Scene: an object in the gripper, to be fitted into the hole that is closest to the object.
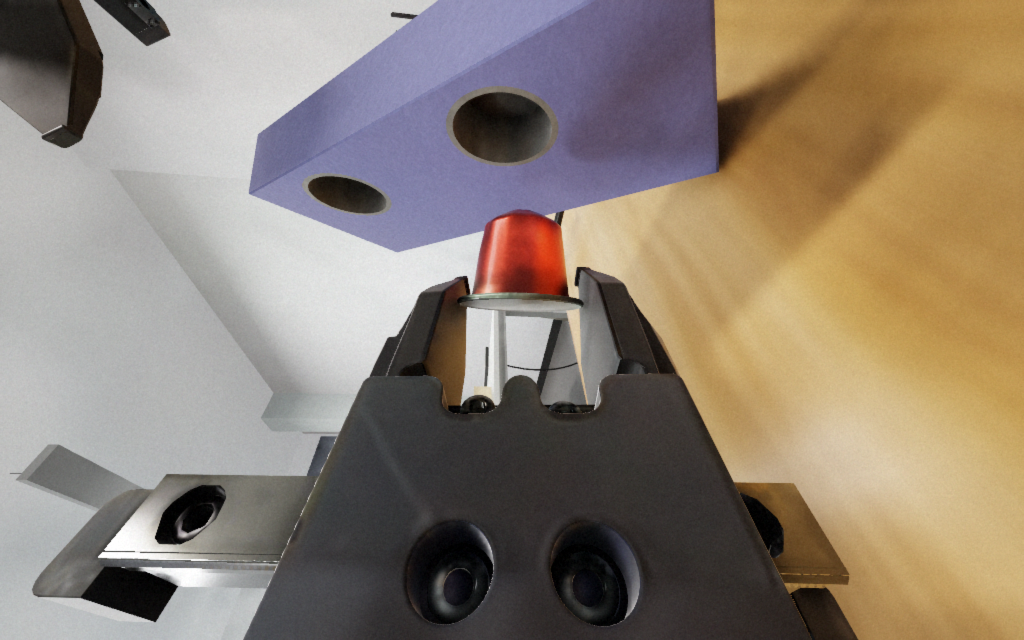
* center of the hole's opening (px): (502, 132)
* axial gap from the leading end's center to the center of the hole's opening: 19.6 mm
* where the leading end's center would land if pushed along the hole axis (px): (523, 157)
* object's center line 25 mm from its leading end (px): (520, 298)

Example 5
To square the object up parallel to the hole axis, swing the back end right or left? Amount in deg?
0°

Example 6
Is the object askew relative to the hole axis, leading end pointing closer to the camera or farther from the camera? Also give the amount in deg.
closer, 6°

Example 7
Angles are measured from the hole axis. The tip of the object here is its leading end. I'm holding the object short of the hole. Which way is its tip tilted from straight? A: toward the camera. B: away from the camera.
A
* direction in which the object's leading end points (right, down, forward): [0.03, -1.00, 0.06]

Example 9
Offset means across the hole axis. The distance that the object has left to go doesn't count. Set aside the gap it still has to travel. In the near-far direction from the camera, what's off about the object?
It's too far from the camera.

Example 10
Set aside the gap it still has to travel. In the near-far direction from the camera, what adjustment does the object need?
Move it nearer the camera.
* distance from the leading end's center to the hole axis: 12.5 mm
